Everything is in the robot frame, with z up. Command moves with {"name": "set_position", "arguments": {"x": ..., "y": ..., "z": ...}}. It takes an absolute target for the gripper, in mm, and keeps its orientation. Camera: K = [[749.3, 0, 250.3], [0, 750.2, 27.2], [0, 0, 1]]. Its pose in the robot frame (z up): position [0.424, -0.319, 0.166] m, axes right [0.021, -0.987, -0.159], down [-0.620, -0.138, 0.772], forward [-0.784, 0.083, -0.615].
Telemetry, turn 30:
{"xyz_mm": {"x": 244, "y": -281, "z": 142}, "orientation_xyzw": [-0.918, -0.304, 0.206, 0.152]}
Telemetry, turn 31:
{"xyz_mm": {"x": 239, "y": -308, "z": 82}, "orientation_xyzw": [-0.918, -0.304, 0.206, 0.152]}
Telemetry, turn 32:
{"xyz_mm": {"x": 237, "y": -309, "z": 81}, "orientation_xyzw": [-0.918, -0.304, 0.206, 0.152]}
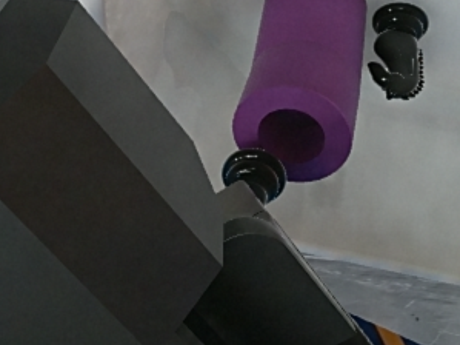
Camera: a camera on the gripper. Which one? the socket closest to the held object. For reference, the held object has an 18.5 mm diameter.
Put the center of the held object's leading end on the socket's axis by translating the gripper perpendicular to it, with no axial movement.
{"name": "set_position", "arguments": {"x": 248, "y": -317, "z": 78}}
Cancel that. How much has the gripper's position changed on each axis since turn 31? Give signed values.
{"x": -2, "y": -1, "z": -1}
